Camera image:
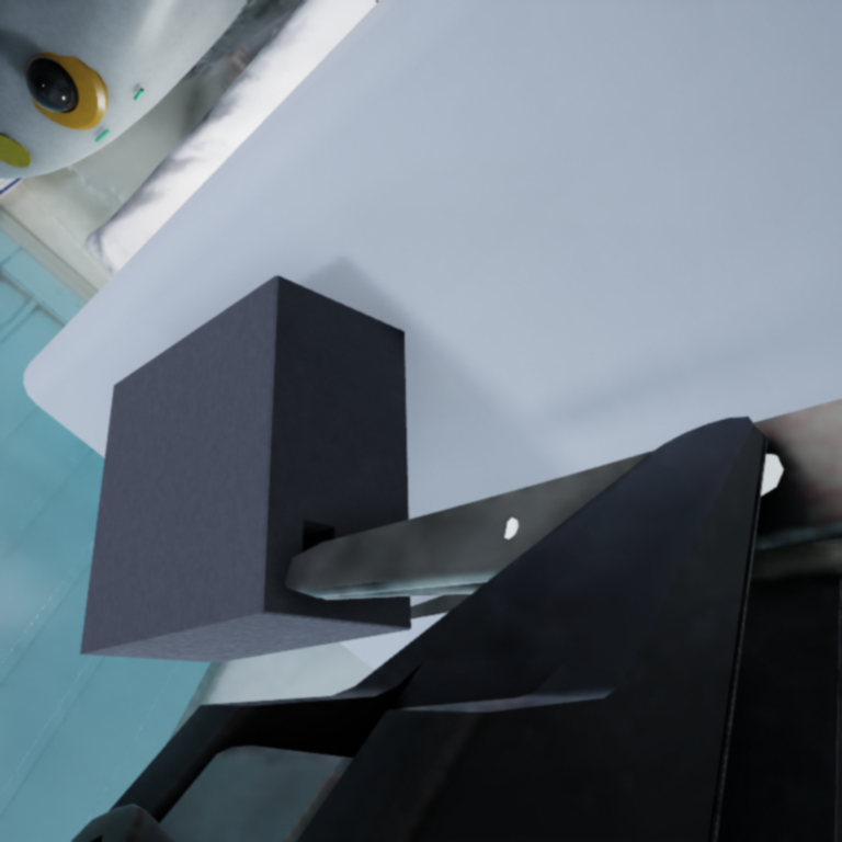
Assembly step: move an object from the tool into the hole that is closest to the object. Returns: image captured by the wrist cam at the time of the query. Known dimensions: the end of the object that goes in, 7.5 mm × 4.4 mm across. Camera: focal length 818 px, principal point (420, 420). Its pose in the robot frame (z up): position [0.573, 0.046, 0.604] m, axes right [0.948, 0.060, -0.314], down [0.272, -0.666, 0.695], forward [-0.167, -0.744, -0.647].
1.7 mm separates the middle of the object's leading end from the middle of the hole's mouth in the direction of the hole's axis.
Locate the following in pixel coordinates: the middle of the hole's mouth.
(318, 554)
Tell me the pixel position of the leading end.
(296, 575)
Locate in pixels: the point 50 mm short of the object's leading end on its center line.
(614, 528)
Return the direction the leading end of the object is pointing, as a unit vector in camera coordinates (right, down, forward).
[-0.62, 0.22, 0.75]
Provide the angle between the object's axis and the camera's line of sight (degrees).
30.4°
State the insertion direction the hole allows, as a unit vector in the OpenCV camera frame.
[-0.71, 0.29, 0.65]
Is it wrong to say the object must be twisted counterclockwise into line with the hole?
No
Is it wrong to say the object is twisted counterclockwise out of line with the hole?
Yes
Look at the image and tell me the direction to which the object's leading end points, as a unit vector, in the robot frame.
[-0.66, -0.74, -0.14]
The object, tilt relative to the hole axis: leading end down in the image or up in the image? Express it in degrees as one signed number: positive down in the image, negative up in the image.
-3.2
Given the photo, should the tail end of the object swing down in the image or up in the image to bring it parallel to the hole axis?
Up
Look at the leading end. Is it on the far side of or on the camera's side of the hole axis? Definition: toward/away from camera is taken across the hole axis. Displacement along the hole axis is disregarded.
Camera's side
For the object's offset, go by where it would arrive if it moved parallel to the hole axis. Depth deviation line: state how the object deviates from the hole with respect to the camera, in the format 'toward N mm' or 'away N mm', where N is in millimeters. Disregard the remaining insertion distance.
toward 6 mm
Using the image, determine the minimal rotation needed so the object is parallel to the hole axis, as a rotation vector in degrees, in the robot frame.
[-6, 6, -3]
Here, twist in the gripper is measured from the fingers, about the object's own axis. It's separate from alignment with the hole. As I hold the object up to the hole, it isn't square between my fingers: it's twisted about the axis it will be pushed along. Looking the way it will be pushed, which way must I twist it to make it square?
Clockwise
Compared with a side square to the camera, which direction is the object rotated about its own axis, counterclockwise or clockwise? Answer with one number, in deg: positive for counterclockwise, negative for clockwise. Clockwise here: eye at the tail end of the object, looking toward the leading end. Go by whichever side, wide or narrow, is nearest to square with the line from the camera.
-26.9
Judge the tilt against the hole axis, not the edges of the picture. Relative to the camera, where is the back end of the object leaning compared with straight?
Toward the camera
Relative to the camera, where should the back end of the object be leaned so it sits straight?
Away from the camera
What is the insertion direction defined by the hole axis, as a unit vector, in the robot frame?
[-0.70, -0.71, 0.00]
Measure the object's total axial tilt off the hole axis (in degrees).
8.5°
